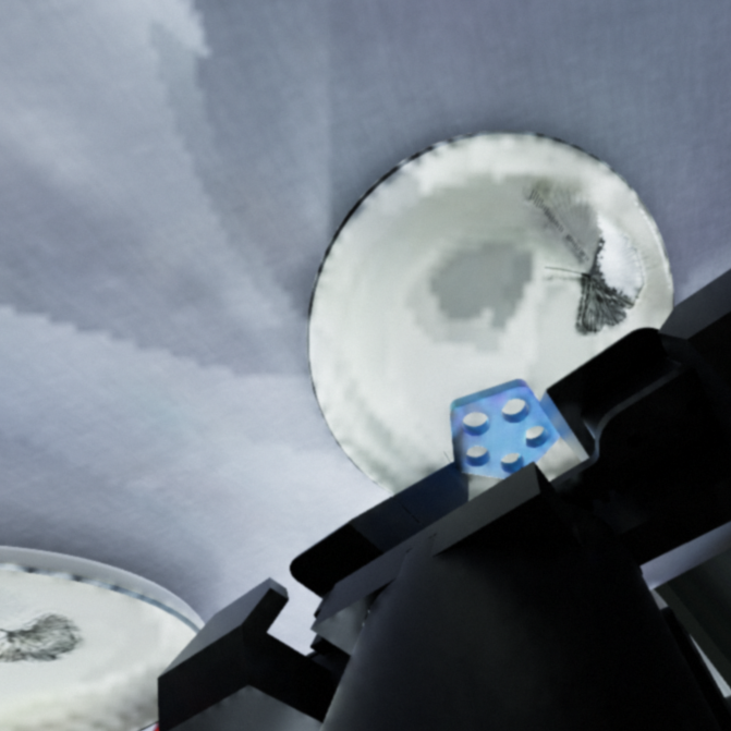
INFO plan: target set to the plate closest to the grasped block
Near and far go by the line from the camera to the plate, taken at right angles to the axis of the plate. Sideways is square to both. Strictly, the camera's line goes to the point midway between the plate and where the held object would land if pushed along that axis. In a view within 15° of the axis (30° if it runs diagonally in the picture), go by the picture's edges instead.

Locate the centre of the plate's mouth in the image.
(518, 382)

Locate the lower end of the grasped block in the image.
(500, 430)

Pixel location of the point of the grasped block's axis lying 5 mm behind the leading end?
(502, 435)

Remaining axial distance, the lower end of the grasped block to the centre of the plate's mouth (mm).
12.4 mm

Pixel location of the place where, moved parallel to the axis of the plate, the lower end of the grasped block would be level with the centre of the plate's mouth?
(493, 418)

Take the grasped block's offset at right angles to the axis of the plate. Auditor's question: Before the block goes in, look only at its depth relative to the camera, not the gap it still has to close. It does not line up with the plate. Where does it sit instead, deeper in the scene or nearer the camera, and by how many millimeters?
Deeper in the scene, 8.3 mm

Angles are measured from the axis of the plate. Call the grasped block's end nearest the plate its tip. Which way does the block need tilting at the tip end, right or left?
Left
